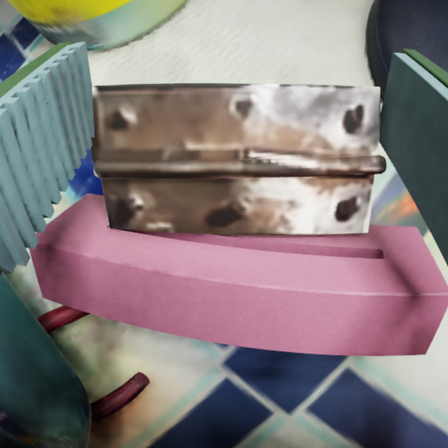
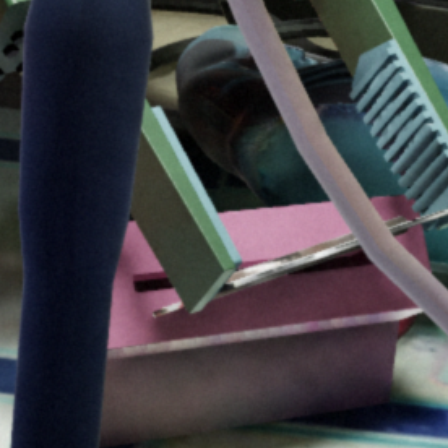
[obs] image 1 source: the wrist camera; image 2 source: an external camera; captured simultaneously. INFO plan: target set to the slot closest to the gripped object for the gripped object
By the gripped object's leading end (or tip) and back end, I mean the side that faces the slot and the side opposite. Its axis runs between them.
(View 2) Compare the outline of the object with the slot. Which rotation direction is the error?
Counterclockwise

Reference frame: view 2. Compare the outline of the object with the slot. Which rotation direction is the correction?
Clockwise

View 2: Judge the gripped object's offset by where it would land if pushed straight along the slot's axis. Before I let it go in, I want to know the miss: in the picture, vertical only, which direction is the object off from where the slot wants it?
Down

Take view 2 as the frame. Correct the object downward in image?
No
